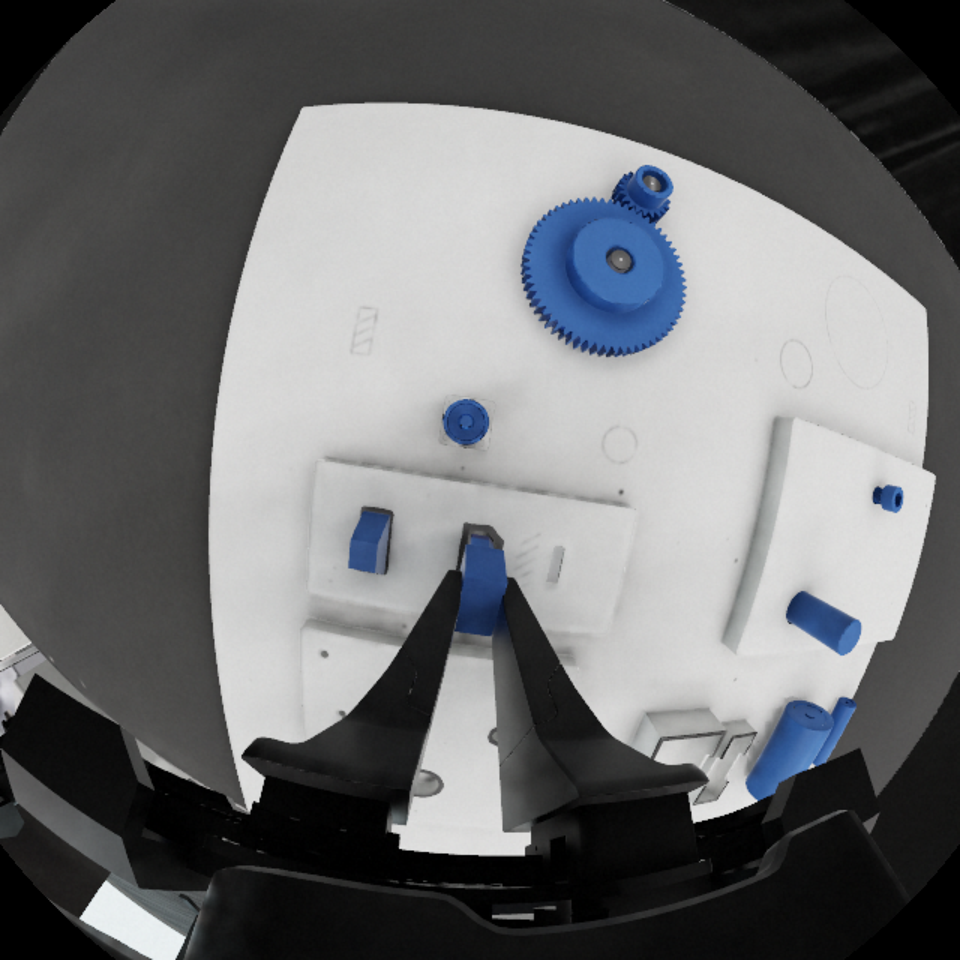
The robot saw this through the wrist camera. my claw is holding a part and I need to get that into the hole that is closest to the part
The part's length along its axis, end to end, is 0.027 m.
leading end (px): (477, 556)
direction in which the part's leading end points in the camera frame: [-0.01, -0.40, 0.92]
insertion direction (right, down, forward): [-0.03, -0.12, 0.99]
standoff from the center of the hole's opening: 3.6 mm
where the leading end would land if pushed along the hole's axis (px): (477, 553)
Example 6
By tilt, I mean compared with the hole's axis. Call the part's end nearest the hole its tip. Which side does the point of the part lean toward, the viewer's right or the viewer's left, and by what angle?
The viewer's right, 2°
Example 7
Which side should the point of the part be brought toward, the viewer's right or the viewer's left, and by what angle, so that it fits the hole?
The viewer's left, 2°
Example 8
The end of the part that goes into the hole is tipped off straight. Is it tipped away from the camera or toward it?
toward
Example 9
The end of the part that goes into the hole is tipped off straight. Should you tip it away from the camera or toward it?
away
